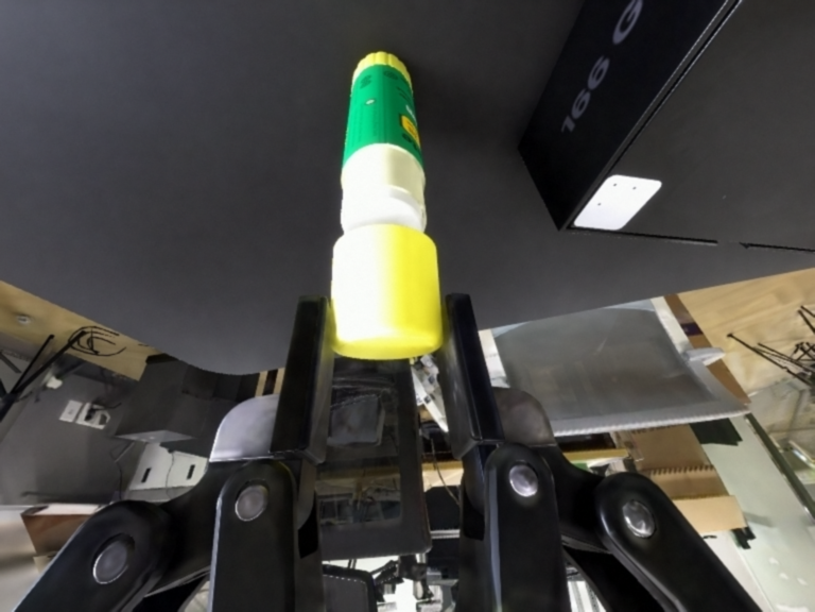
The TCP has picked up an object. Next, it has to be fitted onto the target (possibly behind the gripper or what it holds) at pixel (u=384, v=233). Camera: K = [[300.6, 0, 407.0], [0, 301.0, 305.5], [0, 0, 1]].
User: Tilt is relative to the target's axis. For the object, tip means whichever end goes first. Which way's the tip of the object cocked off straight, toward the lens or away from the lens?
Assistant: Toward
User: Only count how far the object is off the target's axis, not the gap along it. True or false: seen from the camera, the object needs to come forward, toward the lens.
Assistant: True
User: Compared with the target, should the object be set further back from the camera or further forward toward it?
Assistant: Further forward
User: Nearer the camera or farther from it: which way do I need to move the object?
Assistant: Nearer the camera.
